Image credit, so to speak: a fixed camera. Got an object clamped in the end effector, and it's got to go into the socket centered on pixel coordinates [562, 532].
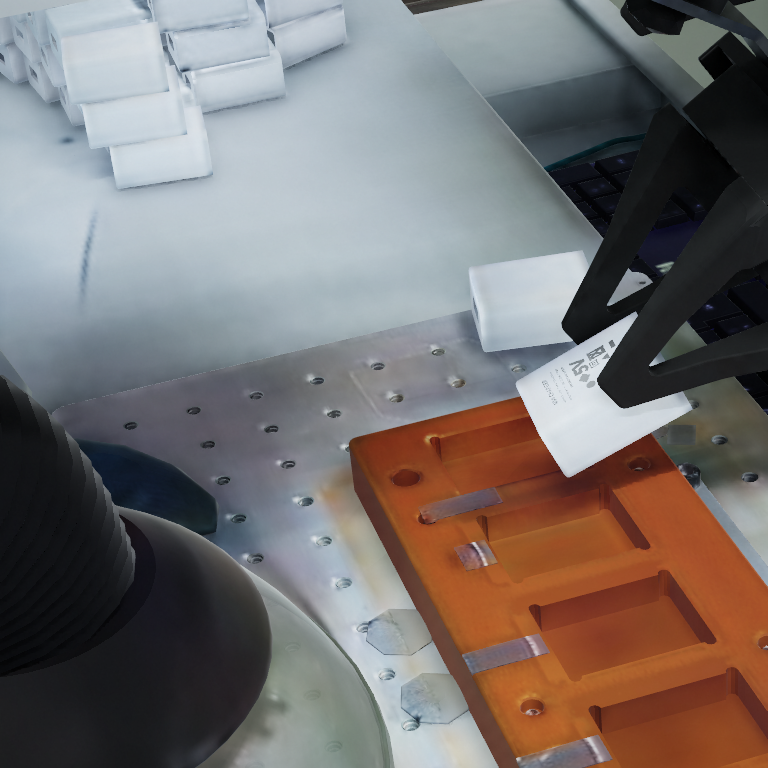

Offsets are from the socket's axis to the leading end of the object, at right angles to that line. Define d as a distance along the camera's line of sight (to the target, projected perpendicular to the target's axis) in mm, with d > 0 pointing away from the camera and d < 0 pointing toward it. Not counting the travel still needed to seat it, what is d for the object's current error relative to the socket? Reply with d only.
24.0

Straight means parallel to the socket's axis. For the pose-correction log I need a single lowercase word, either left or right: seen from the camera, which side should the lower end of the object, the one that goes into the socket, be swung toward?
left

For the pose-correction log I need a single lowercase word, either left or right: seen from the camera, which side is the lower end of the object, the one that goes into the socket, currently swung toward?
right

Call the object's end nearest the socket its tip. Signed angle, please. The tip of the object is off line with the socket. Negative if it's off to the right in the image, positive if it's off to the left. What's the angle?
-22°

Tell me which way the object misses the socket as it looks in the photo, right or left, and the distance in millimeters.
Right, 19.2 millimeters

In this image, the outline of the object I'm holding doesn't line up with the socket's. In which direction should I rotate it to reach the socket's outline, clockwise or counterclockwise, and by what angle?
Counterclockwise, 5°.

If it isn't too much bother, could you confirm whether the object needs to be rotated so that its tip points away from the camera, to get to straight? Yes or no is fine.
No

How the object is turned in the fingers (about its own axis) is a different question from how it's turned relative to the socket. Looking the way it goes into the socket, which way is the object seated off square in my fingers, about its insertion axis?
Clockwise

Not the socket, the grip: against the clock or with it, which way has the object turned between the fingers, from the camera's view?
with

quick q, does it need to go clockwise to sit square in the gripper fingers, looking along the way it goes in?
no
